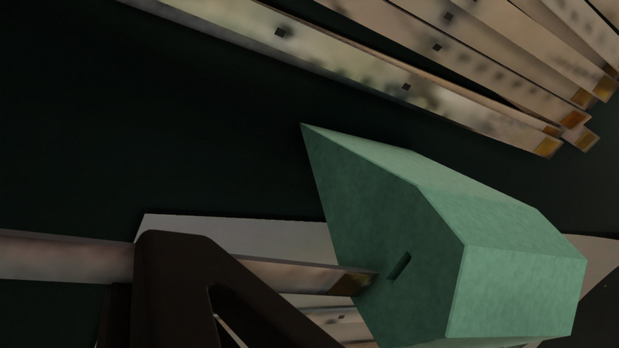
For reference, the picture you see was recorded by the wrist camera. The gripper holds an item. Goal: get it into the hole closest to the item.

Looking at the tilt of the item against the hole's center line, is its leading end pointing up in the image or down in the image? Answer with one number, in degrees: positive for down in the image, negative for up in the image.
1
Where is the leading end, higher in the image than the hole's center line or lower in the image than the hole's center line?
Lower
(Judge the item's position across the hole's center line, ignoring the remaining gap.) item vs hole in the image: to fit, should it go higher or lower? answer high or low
high
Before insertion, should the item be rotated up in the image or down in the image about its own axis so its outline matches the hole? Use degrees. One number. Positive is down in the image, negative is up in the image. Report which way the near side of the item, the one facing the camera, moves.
-2
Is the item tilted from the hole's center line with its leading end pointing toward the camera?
No
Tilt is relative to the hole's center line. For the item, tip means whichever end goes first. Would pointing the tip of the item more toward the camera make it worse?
No
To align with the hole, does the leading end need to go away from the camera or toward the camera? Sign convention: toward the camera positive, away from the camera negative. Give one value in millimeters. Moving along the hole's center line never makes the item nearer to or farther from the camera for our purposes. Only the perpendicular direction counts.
9.0
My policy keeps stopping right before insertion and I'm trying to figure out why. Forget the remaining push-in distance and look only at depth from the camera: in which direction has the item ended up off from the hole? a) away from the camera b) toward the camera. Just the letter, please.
a
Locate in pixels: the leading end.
[367, 283]
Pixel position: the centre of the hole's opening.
[398, 268]
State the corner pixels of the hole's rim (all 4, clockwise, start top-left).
[407, 250], [412, 257], [390, 286], [385, 279]
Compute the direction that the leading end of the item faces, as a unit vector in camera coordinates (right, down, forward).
[0.68, 0.18, 0.72]
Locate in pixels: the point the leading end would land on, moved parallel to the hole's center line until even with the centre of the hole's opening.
[372, 283]
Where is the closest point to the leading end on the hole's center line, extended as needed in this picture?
[393, 268]
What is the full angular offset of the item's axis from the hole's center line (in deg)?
10 degrees
